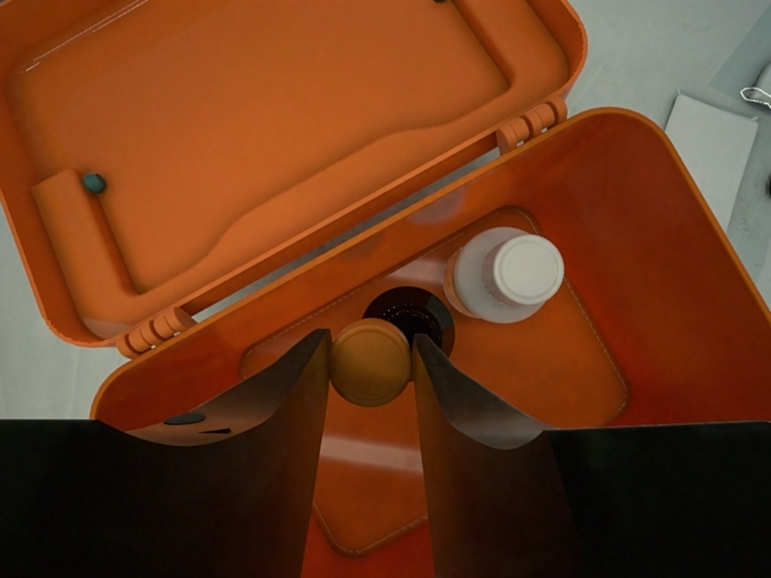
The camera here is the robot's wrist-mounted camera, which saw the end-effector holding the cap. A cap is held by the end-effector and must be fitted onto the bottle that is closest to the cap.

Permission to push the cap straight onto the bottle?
No. Move the cap 14.2 mm right and 5.1 mm up in the image. Then push it straight on.
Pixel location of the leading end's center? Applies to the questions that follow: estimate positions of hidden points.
(371, 358)
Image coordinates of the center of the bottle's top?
(409, 341)
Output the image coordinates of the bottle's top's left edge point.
(378, 341)
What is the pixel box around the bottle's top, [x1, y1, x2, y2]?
[378, 310, 440, 371]
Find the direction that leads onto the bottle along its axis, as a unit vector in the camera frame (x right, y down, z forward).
[0.03, 0.02, 1.00]
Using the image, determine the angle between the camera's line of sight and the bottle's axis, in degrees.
5.7
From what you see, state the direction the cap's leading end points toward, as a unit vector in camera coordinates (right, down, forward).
[0.01, 0.01, 1.00]
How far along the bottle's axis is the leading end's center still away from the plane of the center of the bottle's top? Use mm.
Hard to tell from nearly end-on: roughly 2 to 20 mm. A look from the side would help.
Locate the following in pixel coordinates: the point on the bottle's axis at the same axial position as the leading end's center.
(410, 344)
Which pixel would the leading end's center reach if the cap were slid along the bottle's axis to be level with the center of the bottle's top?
(373, 354)
